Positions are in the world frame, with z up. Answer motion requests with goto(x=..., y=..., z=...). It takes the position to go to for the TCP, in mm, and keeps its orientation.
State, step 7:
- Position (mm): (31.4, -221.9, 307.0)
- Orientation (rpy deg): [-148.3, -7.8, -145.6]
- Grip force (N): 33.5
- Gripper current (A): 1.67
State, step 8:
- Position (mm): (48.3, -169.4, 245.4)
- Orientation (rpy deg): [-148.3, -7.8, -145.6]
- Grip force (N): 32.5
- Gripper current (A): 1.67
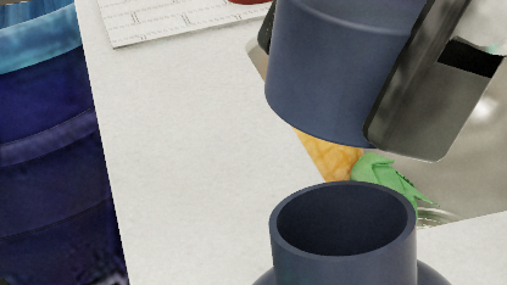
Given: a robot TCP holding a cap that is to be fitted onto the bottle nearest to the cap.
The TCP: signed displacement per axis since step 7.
(16.9, 52.5, -61.6)
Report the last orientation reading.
[-148.3, -7.8, -145.6]
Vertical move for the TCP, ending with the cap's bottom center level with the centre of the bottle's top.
goto(x=48.3, y=-169.4, z=214.8)
